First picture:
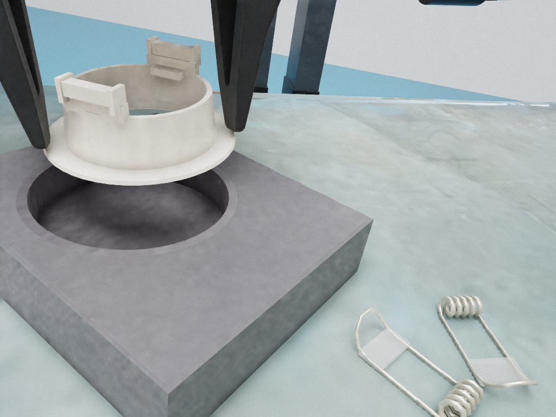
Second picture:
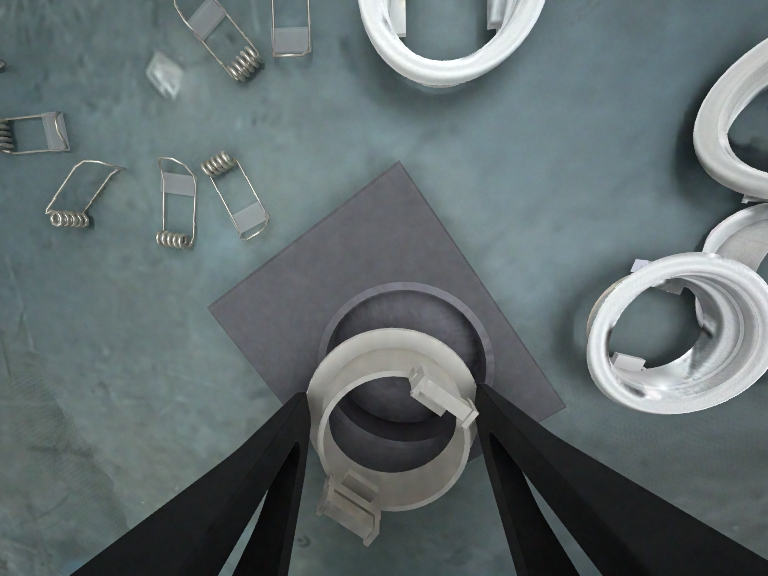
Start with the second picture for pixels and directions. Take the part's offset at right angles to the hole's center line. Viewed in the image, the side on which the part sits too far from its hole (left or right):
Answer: Left
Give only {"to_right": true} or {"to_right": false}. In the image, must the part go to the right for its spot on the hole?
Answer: {"to_right": true}
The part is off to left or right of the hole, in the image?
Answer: Left
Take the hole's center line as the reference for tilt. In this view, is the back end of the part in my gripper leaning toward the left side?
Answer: No
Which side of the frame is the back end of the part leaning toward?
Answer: Right
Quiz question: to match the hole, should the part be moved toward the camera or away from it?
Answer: Toward it
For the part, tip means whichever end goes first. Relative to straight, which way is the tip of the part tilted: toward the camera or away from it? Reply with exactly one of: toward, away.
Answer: away
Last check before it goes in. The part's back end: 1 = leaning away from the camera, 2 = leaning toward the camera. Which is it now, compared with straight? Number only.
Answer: 2
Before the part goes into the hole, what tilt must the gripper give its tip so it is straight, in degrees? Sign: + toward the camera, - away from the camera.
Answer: +1.6°
